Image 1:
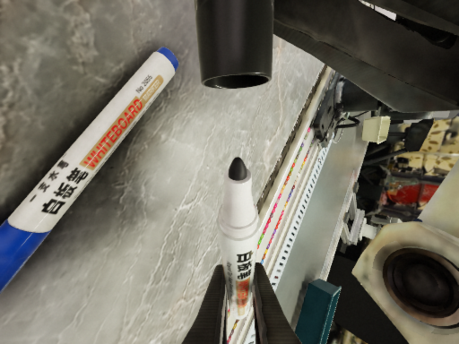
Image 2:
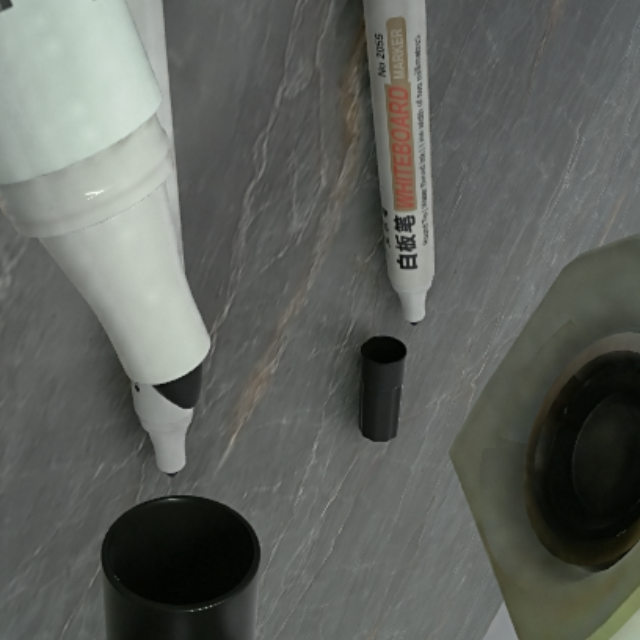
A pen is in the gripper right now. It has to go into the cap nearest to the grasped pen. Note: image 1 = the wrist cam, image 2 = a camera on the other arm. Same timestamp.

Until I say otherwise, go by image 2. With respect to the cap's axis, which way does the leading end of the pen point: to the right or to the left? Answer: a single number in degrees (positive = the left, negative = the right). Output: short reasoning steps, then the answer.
Leading end at [191, 406]
30 mm back along its center line: [26, 44]
If it were straight, that would be at [194, 14]
The difference has a component of 169.5 px to the left
At about 16.0 px/mm, that's 169.5 / 16.0 = 10.6 mm
Its back end leans asin(10.6 / 30) = 21° that way, so its leading end points to the right
Final answer: -21
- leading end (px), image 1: [237, 157]
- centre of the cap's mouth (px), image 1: [235, 82]
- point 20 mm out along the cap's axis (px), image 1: [238, 176]
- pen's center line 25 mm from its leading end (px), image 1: [238, 222]
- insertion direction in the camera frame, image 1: [-0.04, -0.95, -0.31]
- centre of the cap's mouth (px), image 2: [181, 547]
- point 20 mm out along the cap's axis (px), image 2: [181, 357]
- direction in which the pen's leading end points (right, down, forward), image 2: [0.34, 0.80, 0.50]
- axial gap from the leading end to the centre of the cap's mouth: 15.3 mm
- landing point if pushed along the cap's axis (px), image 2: [190, 546]
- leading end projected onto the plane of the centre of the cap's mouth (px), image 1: [235, 82]
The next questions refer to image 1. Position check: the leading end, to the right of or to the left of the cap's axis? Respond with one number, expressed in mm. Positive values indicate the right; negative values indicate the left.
-0.1
